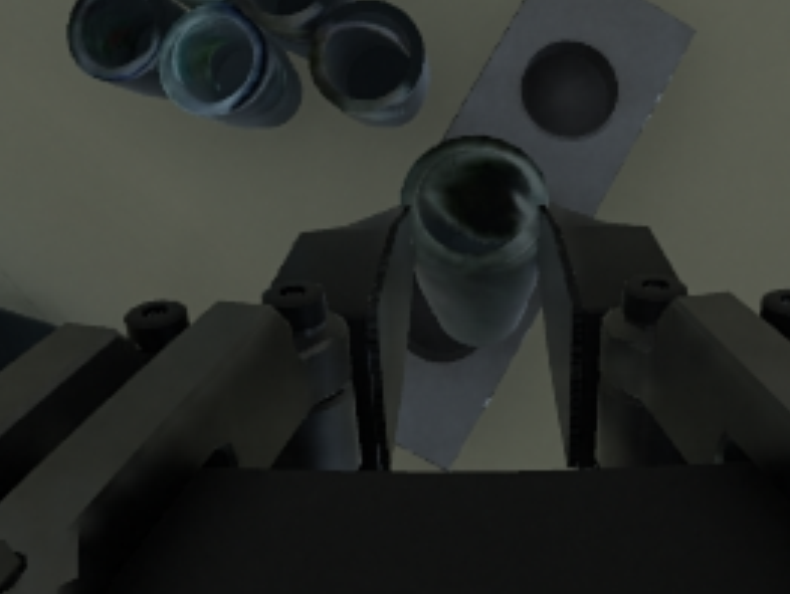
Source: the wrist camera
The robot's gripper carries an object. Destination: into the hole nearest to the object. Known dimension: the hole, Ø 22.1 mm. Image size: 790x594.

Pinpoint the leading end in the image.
(479, 304)
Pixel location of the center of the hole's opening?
(441, 314)
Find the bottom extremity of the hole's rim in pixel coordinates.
(442, 363)
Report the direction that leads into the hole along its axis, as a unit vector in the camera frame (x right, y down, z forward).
[-0.07, -0.03, 1.00]
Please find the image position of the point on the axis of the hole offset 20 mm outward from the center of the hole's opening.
(438, 325)
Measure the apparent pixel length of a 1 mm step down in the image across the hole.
4.5
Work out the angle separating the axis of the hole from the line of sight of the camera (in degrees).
7°
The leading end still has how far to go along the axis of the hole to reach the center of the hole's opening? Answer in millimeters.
Unclear from nearly end-on: roughly 0 to 12 mm. A look from the side would help.
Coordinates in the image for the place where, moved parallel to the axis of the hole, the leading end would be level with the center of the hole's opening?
(478, 301)
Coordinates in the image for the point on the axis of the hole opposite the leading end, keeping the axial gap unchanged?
(440, 317)
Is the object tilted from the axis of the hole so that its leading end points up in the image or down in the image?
Down
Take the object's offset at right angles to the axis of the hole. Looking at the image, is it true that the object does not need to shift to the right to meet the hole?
Yes
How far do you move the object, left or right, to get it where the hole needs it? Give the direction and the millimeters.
8.3 mm left
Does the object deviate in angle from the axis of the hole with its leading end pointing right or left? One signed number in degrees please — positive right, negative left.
1
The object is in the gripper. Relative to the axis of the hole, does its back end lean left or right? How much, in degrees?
Left, 1°
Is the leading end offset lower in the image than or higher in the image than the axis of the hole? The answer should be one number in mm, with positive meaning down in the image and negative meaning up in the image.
-2.8
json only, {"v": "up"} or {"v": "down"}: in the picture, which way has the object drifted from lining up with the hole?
{"v": "up"}
